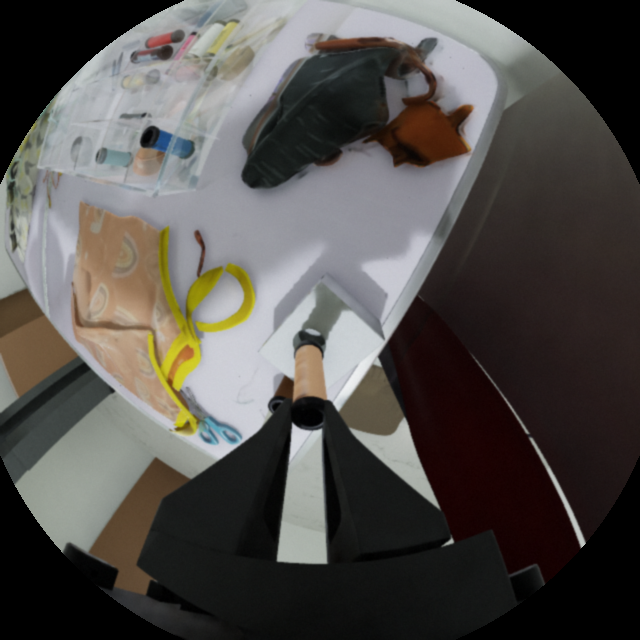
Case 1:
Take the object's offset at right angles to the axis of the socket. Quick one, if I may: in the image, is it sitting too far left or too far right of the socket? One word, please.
right
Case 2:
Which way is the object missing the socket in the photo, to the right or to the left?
It's missing it to the right.
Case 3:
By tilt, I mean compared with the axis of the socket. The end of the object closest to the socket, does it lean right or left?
It leans left.
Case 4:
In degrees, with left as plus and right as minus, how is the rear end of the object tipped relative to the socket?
-10°
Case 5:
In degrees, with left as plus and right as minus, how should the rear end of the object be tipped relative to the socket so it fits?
+10°
